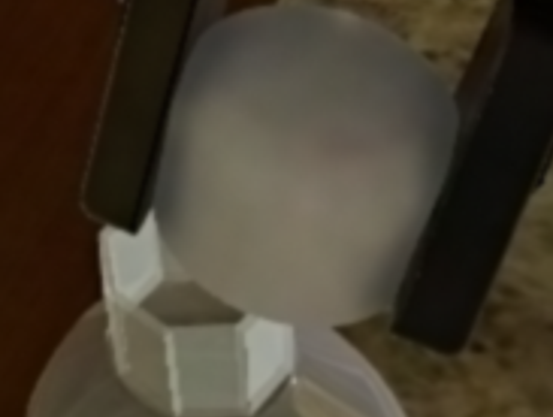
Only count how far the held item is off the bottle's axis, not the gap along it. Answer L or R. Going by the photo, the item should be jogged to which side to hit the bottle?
L

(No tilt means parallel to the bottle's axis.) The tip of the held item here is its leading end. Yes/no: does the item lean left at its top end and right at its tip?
no

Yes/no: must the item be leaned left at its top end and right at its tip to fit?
yes

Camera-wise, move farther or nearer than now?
Farther

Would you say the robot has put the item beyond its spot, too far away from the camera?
No
